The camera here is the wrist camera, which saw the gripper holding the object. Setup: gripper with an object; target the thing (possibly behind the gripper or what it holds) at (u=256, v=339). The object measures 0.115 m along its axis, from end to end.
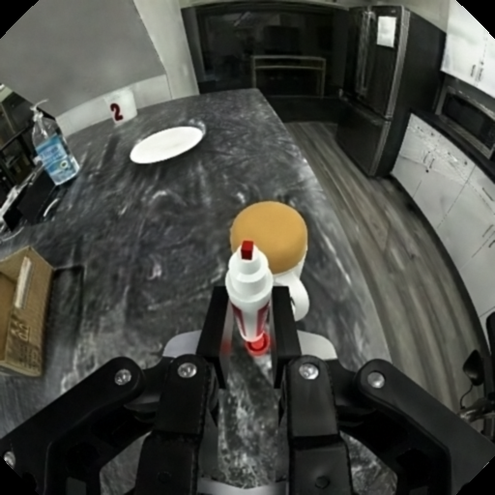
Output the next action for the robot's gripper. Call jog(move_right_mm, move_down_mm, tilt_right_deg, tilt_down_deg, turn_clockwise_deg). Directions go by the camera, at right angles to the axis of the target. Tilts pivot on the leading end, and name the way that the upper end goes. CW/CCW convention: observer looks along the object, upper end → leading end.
jog(3.5, 6.3, -2, -4, 0)
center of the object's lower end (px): [251, 330]
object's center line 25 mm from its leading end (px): [251, 323]
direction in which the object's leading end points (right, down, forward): [0.03, 0.54, 0.84]

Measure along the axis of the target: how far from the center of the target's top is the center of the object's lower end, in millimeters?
Unclear when looking along the axis: probably 0 to 16 mm. A side view would settle it.
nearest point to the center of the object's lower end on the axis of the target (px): [256, 338]
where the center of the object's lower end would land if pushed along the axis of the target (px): [252, 331]
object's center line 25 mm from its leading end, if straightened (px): [250, 320]
